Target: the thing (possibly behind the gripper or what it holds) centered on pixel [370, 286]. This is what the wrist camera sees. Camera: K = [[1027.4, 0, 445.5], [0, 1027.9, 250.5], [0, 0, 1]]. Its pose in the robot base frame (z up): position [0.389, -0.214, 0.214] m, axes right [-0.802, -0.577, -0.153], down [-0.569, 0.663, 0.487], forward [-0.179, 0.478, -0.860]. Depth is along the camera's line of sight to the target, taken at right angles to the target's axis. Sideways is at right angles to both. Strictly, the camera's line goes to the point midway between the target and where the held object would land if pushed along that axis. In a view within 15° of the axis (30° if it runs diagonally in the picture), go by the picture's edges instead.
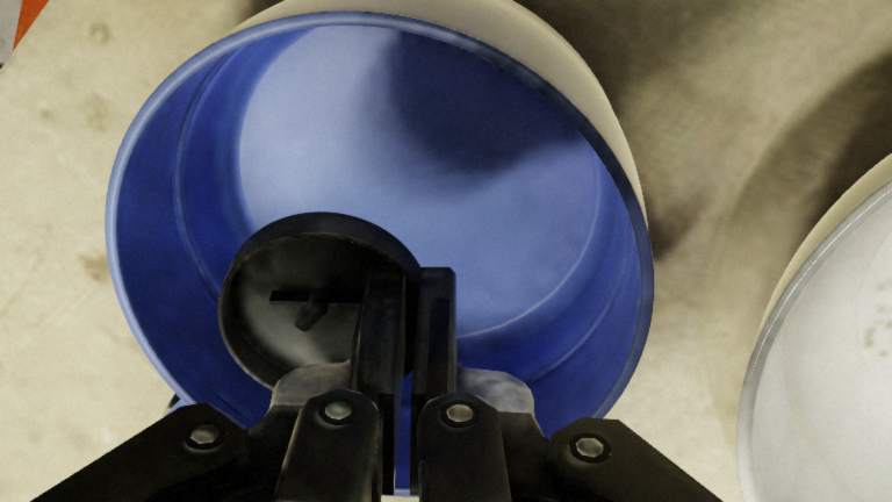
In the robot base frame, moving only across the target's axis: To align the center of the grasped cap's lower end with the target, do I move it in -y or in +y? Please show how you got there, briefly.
Move right ≈ 6.4 mm, along [-0.98, -0.22, 0.00]
Move away from the camera ≈ -1.9 mm, along [-0.22, 0.98, 0.00]
y: 6.4 × -0.22 + -1.9 × 0.98 = -3.3 mm
Answer: -y

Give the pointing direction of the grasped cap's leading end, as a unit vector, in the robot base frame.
[0.14, 0.05, -0.99]

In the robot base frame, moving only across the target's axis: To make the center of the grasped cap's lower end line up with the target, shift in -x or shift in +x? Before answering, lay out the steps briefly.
Move right ≈ 6.4 mm, along [-0.98, -0.22, 0.00]
Move away from the camera ≈ -1.9 mm, along [-0.22, 0.98, 0.00]
x: 6.4 × -0.98 + -1.9 × -0.22 = -5.9 mm
Answer: -x

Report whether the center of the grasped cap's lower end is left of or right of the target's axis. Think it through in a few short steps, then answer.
Leading end at (328, 298), target at (370, 286)
Gap along the axis ≈ 6.5 mm
Pushed straight in, it lands at (336, 280)
Its miss has a component of 33.0 px left
Scale that way ≈ 5.18 px/mm
Offset = 33.0 / 5.18 = 6.4 mm
Answer: Left

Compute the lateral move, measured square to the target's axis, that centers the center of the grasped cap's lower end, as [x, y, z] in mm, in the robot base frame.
[-5.8, -3.3, 0.0]

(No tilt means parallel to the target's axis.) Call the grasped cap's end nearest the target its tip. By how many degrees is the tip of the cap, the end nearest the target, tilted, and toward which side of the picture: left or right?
8° to the left

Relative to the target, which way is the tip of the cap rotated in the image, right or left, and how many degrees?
Left, 8 degrees

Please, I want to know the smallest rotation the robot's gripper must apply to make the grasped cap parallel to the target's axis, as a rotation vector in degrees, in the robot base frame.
[-3, 8, 0]

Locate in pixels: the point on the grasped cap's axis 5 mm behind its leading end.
(325, 313)

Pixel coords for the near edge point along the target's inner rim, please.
(476, 55)

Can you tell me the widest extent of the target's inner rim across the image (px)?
538

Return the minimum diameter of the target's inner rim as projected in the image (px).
446

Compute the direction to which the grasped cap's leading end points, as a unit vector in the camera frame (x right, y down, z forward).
[0.01, -0.52, 0.85]
